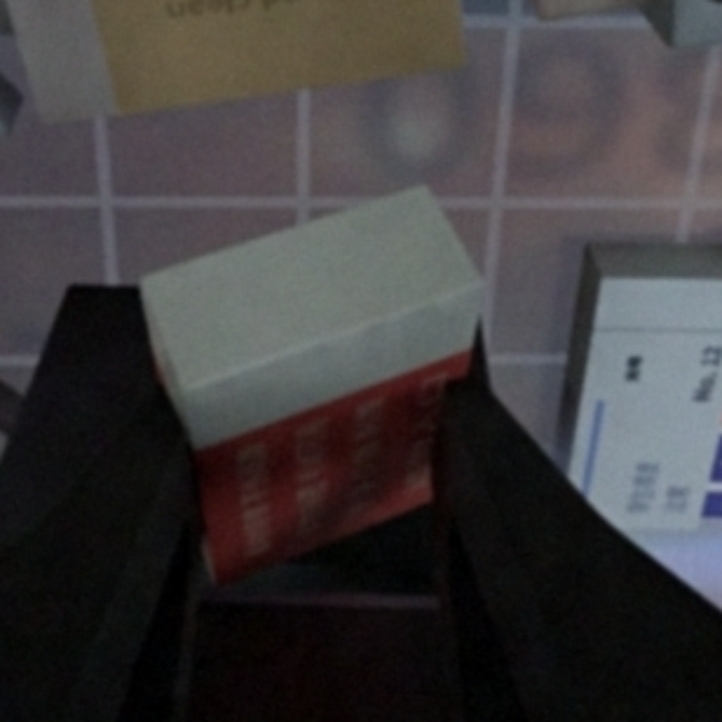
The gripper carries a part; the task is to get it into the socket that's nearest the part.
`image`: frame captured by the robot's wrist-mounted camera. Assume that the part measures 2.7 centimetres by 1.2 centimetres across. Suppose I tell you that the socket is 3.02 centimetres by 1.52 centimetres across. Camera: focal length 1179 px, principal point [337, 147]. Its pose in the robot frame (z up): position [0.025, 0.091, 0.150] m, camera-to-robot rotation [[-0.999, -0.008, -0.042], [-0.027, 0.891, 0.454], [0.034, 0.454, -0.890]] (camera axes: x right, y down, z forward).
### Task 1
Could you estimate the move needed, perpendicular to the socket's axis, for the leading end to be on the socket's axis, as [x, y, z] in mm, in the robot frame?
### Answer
[-0.2, 0.0, -0.1]
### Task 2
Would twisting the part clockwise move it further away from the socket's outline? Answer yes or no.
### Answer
No
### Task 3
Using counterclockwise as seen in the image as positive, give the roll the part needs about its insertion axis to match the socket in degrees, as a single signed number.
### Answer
-24.4
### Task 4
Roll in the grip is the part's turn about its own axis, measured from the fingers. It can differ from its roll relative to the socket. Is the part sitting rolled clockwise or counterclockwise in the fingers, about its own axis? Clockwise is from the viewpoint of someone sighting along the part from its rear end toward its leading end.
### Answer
Counterclockwise
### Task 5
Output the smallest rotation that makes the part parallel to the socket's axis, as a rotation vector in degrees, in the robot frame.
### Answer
[23, 0, -1]
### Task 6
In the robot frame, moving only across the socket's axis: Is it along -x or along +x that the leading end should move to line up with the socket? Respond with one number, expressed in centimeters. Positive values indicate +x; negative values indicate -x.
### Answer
-0.02
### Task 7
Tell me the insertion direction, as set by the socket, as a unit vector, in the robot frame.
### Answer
[0.00, 1.00, 0.00]
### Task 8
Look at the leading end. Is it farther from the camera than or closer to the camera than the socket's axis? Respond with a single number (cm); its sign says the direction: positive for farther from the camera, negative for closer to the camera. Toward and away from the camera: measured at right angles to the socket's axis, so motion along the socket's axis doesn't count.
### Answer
-0.01
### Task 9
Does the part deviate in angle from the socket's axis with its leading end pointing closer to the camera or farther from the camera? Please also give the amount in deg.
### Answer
Farther, 23.3 degrees
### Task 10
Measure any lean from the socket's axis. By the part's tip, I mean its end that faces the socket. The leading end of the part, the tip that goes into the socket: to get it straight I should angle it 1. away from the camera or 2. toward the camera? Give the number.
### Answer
2
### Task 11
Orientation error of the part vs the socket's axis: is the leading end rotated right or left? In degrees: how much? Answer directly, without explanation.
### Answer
Right, 0.4 degrees
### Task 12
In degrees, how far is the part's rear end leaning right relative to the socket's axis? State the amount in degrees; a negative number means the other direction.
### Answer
-0.4
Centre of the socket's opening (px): [313, 540]
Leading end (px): [312, 495]
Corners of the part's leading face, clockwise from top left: [180, 491], [398, 408], [443, 498], [215, 591]
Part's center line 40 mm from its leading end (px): [312, 304]
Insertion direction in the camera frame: [-0.03, 0.89, 0.45]
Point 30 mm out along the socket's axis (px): [318, 326]
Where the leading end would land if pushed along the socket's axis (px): [310, 541]
